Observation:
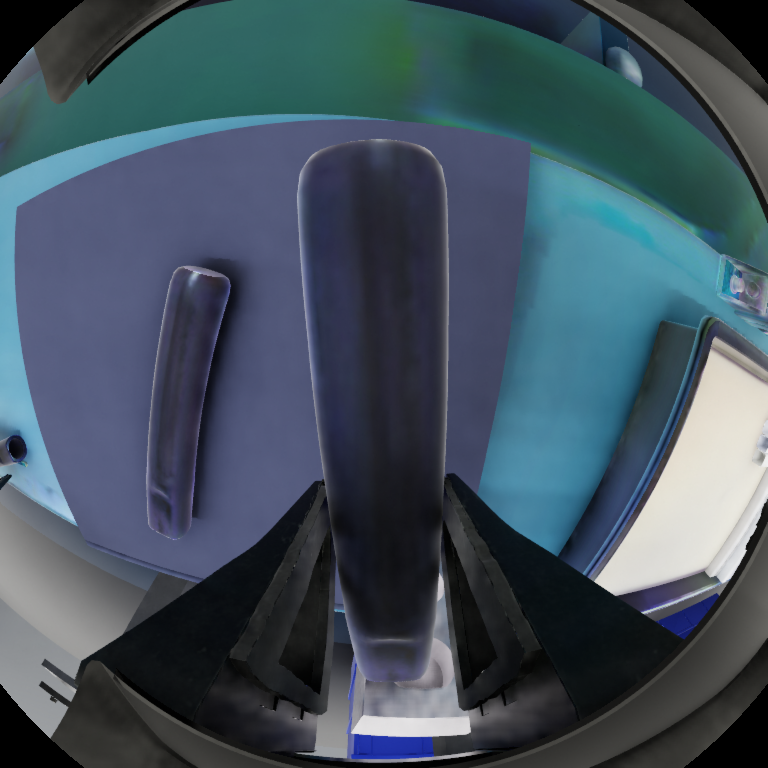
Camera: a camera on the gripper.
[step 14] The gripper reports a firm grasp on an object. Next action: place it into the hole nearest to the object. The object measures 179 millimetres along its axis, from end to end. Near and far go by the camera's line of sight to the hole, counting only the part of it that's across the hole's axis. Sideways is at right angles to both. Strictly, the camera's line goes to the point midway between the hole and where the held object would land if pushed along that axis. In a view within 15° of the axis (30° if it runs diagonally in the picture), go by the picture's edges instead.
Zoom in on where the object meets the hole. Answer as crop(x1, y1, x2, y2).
crop(230, 400, 590, 760)
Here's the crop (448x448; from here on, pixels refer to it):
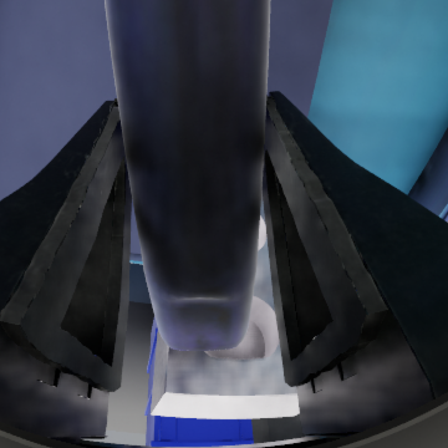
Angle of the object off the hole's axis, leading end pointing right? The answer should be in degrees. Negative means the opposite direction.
12
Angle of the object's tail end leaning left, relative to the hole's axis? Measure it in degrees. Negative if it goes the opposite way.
12
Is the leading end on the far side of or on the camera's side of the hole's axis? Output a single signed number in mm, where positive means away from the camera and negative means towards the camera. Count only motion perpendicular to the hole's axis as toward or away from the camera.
-8
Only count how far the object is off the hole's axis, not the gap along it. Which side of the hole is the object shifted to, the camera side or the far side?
The camera side, 8 mm.
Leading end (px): (203, 319)
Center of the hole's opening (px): (238, 327)
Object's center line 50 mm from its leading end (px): (199, 246)
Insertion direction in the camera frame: [-0.18, 0.93, 0.31]
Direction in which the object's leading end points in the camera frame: [0.04, 0.95, 0.30]
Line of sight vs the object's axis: 26°
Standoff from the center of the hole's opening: 8 mm
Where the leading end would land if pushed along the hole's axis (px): (199, 327)
